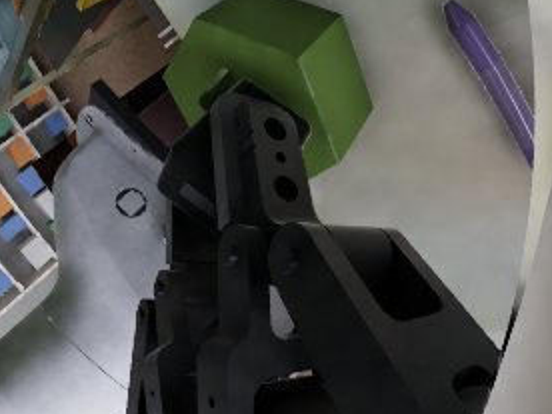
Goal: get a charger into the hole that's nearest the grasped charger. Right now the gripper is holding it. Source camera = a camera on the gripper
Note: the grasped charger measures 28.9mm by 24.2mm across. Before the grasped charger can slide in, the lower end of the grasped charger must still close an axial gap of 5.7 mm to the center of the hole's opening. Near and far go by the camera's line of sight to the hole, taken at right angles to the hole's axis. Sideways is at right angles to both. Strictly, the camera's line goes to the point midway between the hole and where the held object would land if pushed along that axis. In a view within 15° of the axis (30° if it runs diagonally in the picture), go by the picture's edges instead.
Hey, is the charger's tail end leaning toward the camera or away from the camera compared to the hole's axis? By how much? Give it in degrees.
toward, 10°

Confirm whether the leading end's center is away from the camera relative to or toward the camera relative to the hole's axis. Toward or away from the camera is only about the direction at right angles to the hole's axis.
toward

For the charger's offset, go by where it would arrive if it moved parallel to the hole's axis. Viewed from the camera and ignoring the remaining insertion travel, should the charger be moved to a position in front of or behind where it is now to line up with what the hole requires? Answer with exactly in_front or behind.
behind

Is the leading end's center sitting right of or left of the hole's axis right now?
right

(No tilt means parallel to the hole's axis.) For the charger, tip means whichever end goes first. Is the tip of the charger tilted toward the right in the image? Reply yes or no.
no

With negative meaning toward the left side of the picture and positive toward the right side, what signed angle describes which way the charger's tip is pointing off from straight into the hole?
-3°

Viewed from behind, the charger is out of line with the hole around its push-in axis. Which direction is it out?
Counterclockwise

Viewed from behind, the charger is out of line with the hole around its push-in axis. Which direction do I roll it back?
Clockwise

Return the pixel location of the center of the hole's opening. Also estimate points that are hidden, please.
(240, 116)

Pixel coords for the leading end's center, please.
(266, 120)

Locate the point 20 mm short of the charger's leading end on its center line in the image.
(238, 155)

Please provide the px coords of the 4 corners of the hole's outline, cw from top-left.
(224, 64), (293, 133), (254, 161), (195, 102)

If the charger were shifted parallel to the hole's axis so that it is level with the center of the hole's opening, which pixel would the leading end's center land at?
(274, 111)

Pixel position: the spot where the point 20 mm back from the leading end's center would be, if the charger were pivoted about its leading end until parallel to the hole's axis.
(231, 157)
